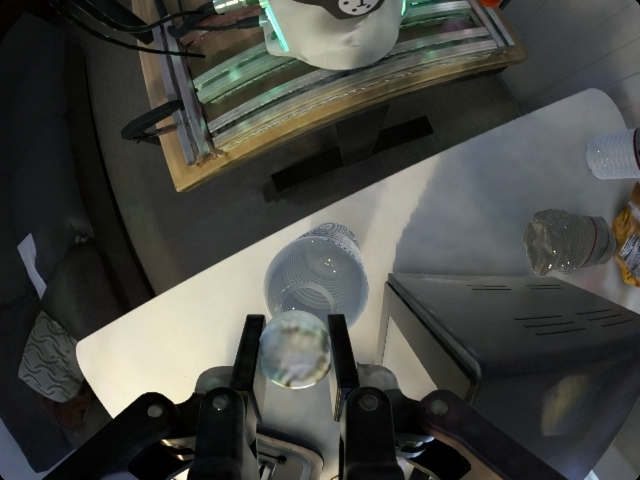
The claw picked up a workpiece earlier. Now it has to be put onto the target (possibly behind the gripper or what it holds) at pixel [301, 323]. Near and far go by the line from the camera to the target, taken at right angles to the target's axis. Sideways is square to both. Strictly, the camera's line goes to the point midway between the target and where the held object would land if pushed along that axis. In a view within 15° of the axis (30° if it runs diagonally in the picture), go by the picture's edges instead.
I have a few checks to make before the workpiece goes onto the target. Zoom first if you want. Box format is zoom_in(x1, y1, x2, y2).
zoom_in(230, 270, 370, 410)
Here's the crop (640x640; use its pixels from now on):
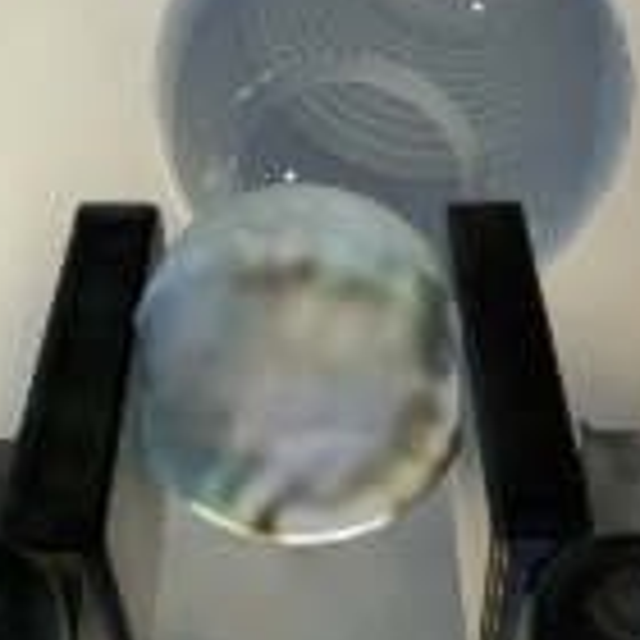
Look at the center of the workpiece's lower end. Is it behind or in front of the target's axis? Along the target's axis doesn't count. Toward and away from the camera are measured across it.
behind
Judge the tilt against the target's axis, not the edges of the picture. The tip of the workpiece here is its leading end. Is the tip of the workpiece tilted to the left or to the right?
The tip is tilted to the left.
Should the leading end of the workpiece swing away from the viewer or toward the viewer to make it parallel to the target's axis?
toward
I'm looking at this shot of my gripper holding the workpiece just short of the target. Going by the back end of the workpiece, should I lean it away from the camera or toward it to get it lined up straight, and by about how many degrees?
Away from the camera, 12°
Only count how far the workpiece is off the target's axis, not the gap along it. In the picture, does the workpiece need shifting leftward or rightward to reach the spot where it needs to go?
It needs shifting leftward.
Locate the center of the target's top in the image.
(325, 246)
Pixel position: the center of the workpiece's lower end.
(300, 335)
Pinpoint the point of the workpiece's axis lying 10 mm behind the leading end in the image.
(298, 379)
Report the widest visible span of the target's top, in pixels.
254
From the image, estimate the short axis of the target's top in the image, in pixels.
222
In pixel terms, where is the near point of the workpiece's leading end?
(354, 192)
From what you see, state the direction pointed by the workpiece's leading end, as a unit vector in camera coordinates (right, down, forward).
[-0.07, 0.02, 1.00]
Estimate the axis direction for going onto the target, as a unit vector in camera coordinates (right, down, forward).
[0.11, -0.13, 0.99]
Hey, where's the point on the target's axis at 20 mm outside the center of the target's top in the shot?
(282, 349)
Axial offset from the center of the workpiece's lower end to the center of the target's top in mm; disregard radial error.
13.4 mm
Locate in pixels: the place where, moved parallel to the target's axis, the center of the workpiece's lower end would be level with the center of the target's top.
(327, 268)
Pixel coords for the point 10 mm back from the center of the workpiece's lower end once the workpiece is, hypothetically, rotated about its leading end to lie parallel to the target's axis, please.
(276, 394)
